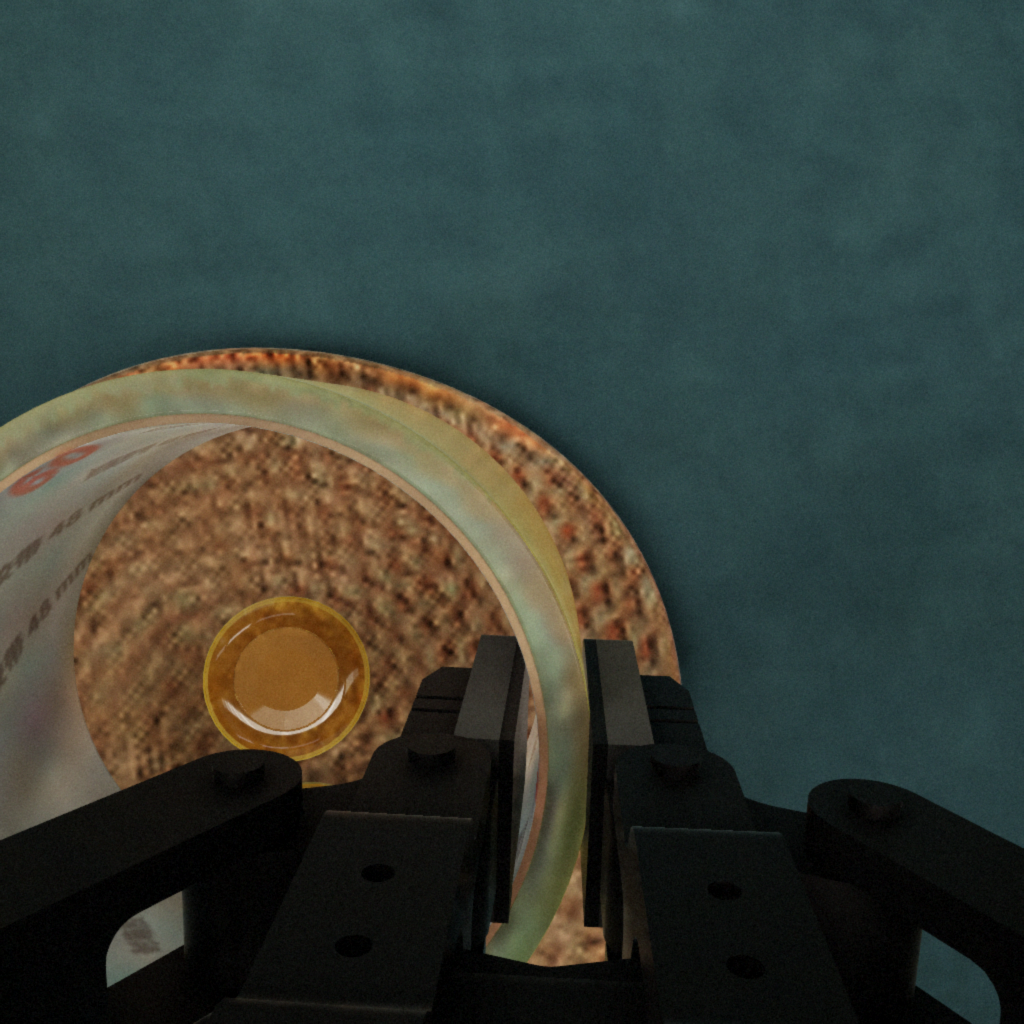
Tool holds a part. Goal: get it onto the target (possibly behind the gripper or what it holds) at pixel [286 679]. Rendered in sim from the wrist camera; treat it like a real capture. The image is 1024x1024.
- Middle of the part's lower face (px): [306, 657]
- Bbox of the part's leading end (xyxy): [38, 384, 578, 920]
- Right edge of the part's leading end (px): [580, 667]
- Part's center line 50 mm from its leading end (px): [215, 747]
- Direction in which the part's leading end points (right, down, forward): [0.03, -0.09, 1.00]
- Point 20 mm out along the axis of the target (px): [280, 683]
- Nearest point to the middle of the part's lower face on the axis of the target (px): [279, 684]
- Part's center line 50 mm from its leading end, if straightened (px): [293, 666]
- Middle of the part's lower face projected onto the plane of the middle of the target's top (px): [310, 655]
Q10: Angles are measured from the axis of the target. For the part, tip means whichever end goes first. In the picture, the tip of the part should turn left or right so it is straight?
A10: left
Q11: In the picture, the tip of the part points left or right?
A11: right
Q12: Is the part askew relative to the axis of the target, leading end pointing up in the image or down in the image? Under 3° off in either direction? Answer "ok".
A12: Up
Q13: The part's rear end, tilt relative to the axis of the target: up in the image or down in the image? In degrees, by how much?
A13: Down, 11.0°
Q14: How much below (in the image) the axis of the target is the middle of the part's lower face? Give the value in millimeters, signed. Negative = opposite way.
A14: -4
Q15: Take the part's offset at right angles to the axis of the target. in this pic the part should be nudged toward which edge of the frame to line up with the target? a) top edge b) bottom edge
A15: b
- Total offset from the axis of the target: 6 mm
